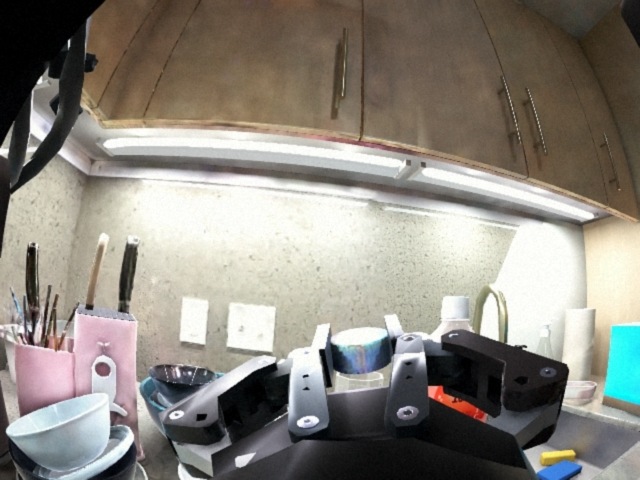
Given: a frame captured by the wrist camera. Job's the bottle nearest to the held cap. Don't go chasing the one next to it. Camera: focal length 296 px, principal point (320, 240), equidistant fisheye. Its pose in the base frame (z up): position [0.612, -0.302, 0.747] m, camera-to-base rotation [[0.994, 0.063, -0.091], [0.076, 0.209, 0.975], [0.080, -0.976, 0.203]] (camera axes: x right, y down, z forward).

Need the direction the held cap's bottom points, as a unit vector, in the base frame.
[0.20, 0.17, -0.96]
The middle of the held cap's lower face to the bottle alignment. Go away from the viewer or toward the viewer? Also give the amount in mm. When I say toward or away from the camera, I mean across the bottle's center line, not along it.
Unclear from this view: probably between 1.0 mm toward and 10.0 mm away. A closer look or another angle would help.
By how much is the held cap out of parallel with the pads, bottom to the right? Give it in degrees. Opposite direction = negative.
-1
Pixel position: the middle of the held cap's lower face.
(361, 362)
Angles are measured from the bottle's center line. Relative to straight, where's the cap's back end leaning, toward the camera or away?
It's leaning toward the camera.
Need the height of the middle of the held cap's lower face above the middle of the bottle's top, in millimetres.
8.2
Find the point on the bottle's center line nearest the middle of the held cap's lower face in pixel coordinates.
(361, 360)
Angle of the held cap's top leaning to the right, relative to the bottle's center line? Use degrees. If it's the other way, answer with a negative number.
-11
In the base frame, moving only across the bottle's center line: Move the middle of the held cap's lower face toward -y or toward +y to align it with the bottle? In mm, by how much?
Hard to tell from this view: somewhere between 1.0 mm -y and 10.0 mm +y. A closer look or another angle would help.
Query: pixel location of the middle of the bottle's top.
(359, 374)
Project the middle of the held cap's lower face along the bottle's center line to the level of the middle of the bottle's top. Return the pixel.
(360, 376)
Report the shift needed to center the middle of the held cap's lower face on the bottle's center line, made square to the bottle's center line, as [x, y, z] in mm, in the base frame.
[0.0, 3.4, 0.0]
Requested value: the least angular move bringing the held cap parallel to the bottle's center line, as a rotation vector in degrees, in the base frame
[-10, 12, 0]
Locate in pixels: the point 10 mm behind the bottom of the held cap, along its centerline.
(359, 345)
